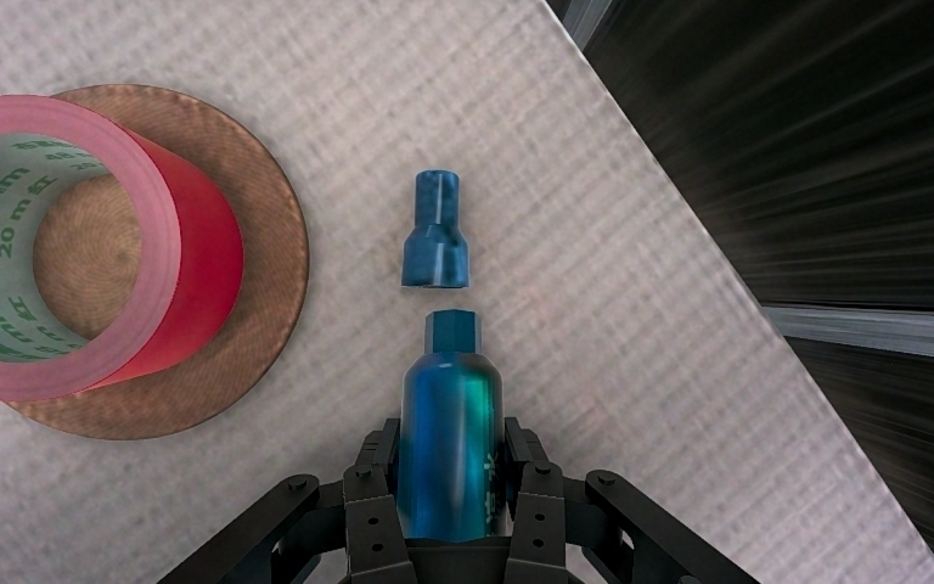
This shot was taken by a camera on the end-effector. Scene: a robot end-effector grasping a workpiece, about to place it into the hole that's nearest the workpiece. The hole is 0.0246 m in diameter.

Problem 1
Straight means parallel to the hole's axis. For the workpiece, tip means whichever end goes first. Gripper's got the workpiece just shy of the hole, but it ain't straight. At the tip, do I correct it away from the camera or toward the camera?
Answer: Toward

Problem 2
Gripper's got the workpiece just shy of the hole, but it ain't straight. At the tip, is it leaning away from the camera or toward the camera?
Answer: Away

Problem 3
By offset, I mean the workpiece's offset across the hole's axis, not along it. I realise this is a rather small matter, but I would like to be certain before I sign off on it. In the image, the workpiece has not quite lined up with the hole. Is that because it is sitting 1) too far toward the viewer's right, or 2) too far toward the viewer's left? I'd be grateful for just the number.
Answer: 1

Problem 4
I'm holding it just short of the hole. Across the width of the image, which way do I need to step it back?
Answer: To the left.
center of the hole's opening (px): [435, 287]
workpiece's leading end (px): [453, 317]
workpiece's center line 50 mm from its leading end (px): [452, 443]

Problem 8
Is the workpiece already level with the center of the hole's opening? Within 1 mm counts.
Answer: no
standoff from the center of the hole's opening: 12.5 mm
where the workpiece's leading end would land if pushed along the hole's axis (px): [453, 287]
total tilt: 20 degrees
